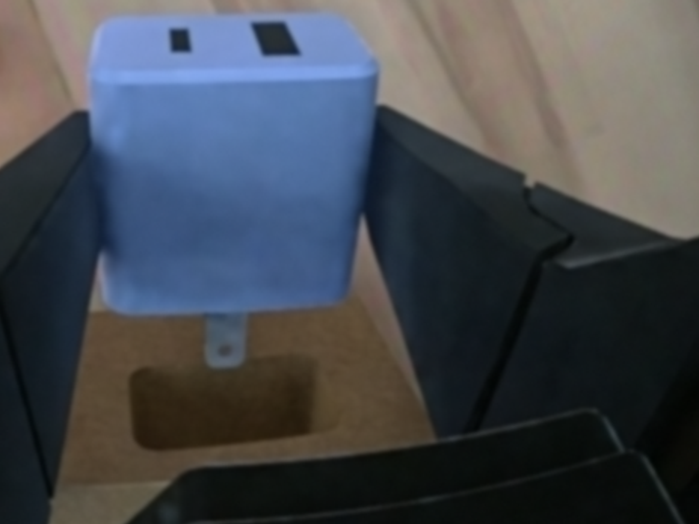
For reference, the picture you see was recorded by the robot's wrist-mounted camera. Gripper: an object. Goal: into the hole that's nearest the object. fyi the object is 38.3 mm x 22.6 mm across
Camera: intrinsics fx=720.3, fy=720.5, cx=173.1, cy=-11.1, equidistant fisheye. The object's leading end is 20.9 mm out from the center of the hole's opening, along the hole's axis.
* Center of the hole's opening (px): (232, 400)
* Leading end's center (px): (221, 338)
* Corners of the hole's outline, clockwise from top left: (126, 367), (314, 350), (348, 428), (133, 452)
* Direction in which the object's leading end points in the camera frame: [0.01, 0.95, 0.30]
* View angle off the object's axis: 45 degrees
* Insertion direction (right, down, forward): [0.00, 0.98, 0.21]
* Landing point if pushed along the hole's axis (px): (217, 419)
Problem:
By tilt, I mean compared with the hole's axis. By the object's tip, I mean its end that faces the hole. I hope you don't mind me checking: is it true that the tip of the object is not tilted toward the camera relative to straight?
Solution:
Yes
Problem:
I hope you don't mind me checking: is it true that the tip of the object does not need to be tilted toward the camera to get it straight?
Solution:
No
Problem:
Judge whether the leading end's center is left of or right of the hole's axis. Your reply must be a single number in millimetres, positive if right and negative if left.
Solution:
-3
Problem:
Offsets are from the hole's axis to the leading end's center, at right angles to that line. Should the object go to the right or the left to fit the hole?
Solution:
It should go to the right.
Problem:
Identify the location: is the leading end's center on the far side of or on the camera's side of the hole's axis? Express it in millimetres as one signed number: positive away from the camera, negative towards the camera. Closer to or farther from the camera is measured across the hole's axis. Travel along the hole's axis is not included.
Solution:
-6
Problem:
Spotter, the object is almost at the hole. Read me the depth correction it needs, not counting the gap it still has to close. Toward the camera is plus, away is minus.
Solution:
-6 mm
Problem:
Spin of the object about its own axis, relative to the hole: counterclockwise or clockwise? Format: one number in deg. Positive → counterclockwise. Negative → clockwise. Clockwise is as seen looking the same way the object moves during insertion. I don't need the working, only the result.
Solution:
-4
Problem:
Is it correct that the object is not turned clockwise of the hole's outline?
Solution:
No
